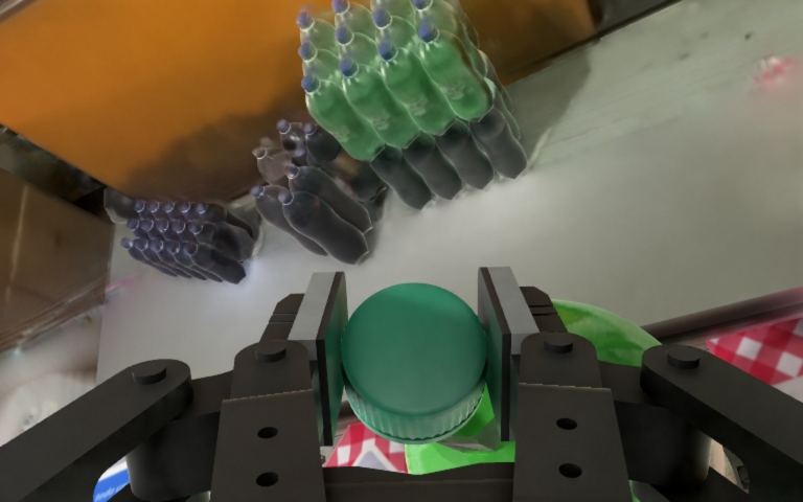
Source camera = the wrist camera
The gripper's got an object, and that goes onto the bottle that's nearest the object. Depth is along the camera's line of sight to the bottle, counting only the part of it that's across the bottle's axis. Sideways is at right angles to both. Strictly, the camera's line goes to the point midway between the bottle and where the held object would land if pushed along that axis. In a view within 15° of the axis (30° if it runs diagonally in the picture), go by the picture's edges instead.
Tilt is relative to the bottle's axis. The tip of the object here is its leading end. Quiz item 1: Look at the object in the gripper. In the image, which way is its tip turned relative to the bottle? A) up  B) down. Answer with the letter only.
B

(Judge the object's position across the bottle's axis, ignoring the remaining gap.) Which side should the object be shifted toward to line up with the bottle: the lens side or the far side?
the lens side

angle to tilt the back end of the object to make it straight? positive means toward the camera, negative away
-17°
